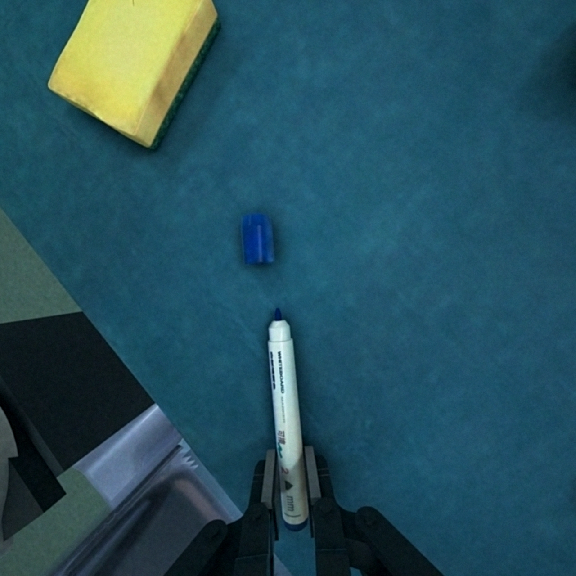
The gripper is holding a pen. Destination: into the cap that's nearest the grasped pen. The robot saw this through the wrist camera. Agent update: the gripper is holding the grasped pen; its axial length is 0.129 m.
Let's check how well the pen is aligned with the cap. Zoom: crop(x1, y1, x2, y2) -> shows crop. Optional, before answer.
crop(200, 240, 330, 370)
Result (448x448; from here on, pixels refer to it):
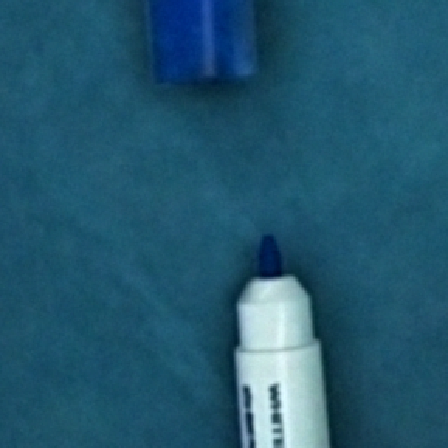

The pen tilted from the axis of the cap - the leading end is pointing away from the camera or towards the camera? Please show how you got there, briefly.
Leading end at (267, 234)
30 mm back along its center line: (282, 399)
If it were straight, that would be at (280, 395)
The difference has a component of 5.7 px towards the camera
At about 1.68 px/mm, that's 5.7 / 1.68 = 3.4 mm
Its tail end leans asin(3.4 / 30) = 7° that way, so its leading end points away from the camera
=> Away

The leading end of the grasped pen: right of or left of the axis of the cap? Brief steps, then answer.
Leading end at (267, 234), cap at (205, 81)
Gap along the axis ≈ 28.8 mm
Pushed straight in, it lands at (255, 78)
Its miss has a component of 49.6 px right
Scale that way ≈ 5.51 px/mm
Offset = 49.6 / 5.51 = 9.0 mm
=> Right

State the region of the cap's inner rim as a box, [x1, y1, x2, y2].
[167, 78, 243, 85]

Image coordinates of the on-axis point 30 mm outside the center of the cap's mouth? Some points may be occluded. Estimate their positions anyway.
(219, 245)

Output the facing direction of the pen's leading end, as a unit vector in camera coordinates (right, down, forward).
[-0.09, -0.99, 0.06]
